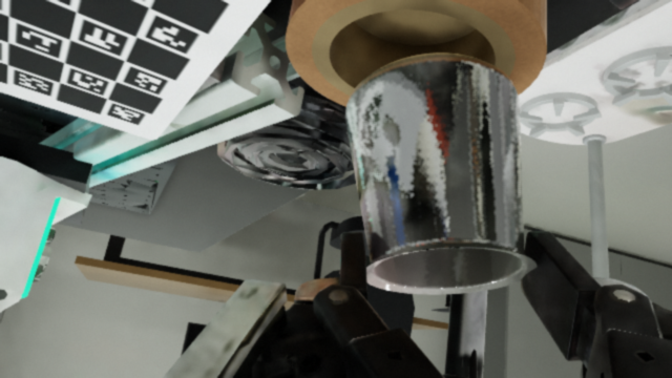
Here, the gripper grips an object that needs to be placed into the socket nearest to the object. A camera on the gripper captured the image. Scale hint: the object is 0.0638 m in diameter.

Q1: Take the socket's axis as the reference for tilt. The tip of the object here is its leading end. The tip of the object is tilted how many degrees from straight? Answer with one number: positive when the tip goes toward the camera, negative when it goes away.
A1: -6°
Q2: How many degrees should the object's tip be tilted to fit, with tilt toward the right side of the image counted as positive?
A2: 8°
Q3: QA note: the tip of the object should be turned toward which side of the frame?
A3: Right
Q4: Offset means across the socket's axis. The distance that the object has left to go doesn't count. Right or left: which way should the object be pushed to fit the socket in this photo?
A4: It should be pushed to the left.
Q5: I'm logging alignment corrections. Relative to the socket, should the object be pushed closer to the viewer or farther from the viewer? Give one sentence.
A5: It should be pushed farther from the viewer.
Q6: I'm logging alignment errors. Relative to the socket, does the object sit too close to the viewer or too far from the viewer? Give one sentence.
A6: It sits too close to the viewer.
